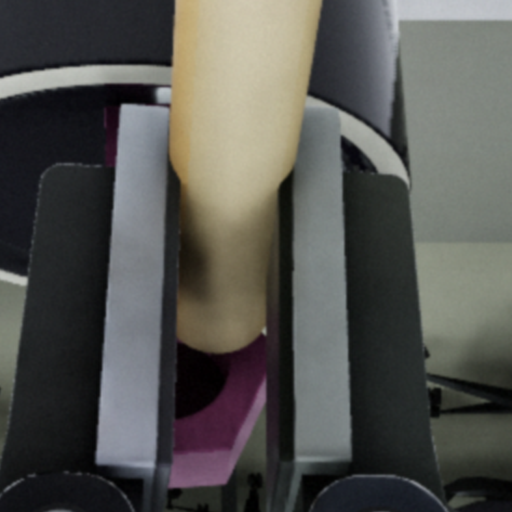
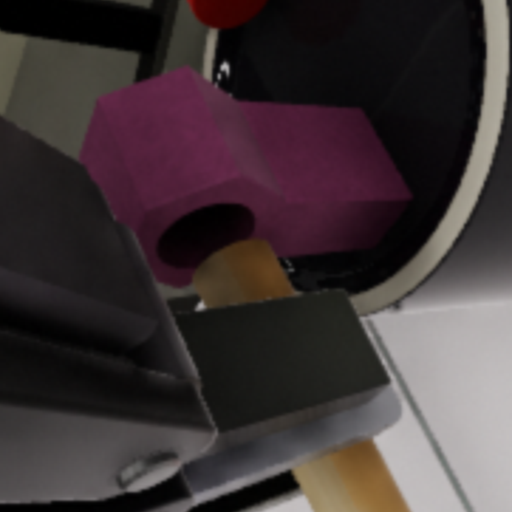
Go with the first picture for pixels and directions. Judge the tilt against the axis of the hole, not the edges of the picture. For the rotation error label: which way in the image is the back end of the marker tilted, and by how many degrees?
Right, 2°
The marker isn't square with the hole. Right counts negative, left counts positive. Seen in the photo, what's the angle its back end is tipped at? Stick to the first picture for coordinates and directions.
-2°
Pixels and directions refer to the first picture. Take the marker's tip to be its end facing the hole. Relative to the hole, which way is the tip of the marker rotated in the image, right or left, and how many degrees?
Left, 2 degrees
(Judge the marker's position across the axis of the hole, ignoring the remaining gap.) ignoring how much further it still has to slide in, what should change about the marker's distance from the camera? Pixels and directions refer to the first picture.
make it closer
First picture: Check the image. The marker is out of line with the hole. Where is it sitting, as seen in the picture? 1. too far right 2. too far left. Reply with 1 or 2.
1
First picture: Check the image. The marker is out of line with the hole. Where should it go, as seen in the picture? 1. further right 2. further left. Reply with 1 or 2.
2
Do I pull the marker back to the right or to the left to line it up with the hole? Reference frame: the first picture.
left
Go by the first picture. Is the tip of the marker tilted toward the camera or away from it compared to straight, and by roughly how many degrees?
Toward the camera, 5°
